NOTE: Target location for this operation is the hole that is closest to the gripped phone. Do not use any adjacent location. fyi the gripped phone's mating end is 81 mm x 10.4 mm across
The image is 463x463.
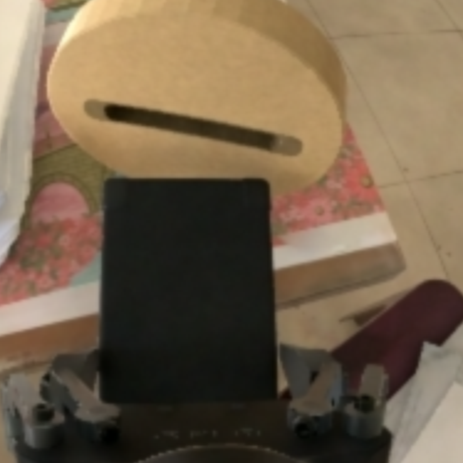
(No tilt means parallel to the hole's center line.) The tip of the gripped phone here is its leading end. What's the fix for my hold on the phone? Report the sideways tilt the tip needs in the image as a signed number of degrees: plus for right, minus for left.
13°
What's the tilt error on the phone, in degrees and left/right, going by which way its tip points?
13° left
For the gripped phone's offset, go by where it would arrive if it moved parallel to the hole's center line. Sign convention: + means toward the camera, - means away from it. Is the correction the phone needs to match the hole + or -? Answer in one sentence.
The correction is +.
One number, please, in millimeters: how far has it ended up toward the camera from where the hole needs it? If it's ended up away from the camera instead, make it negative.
-21.8 mm
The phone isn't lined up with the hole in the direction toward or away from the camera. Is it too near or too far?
Too far
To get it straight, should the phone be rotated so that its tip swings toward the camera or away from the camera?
Away from the camera
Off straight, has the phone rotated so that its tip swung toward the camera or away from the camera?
Toward the camera
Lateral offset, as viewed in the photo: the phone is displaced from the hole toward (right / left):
Right
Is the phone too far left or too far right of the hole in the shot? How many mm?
Right, 3.5 mm
